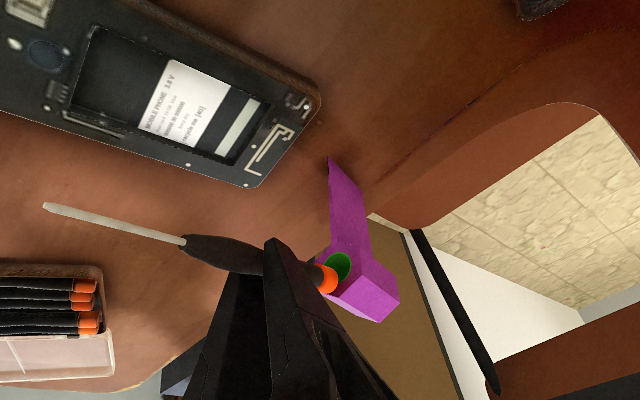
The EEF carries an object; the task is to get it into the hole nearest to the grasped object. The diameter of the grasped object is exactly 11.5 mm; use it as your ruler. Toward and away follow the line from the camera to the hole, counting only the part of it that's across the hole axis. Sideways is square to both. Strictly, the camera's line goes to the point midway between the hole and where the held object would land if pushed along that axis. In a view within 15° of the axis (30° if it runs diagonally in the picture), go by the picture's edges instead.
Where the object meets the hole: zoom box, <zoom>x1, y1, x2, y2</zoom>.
<zoom>290, 240, 400, 350</zoom>
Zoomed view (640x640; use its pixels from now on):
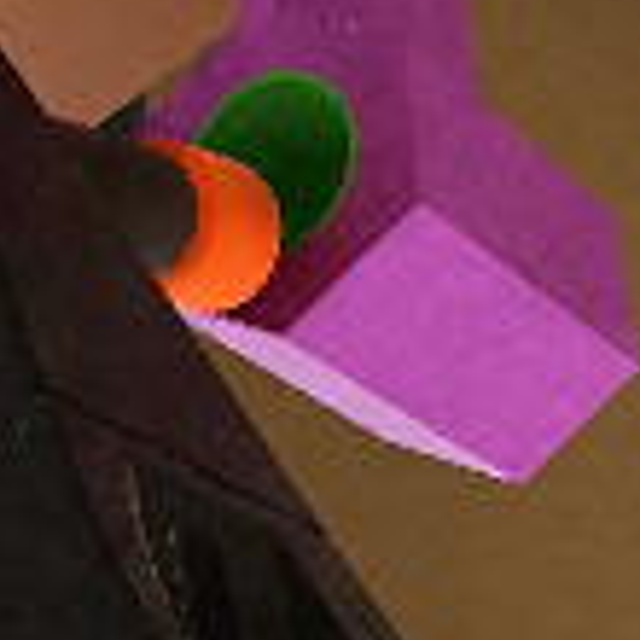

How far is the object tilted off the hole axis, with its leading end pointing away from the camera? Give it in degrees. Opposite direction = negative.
12

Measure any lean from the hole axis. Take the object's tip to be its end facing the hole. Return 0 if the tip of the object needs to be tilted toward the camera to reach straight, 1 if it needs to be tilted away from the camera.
0

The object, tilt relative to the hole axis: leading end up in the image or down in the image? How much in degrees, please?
Up, 8 degrees
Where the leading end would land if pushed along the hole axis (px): [242, 251]
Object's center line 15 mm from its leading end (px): [119, 209]
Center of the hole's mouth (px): [269, 164]
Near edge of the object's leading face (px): [277, 273]
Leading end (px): [219, 236]
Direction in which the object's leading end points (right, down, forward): [0.48, 0.28, 0.83]
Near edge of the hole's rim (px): [331, 204]
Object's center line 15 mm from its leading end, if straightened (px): [107, 163]
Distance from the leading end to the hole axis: 7.1 mm
